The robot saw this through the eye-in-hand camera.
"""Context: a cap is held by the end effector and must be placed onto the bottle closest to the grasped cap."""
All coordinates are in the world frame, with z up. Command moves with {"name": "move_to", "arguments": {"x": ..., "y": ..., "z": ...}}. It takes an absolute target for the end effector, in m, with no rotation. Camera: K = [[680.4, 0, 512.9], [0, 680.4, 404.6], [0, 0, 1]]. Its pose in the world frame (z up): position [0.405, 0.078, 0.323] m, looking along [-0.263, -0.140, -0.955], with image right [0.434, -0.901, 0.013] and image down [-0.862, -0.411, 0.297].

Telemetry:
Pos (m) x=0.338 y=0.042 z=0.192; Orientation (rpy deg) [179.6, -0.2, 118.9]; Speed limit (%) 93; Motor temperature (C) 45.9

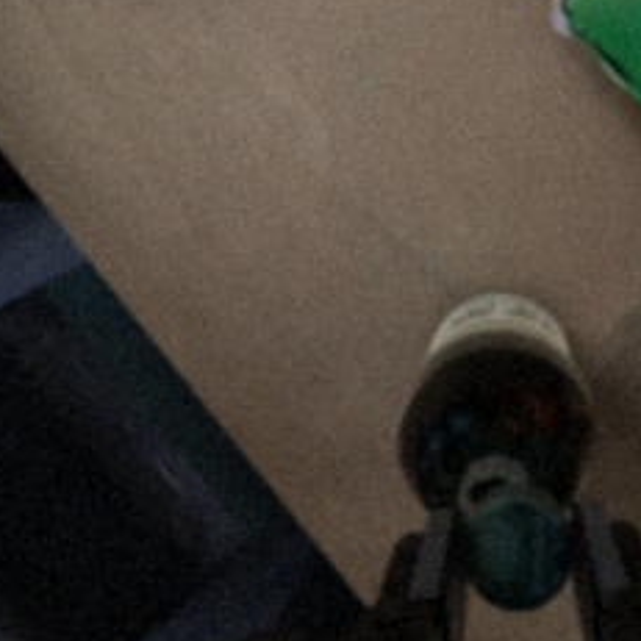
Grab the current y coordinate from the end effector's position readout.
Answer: 0.042 m
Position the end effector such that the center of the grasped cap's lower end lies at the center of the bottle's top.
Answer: {"name": "move_to", "arguments": {"x": 0.333, "y": 0.045, "z": 0.170}}
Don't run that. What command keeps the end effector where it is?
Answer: {"name": "move_to", "arguments": {"x": 0.338, "y": 0.042, "z": 0.192}}
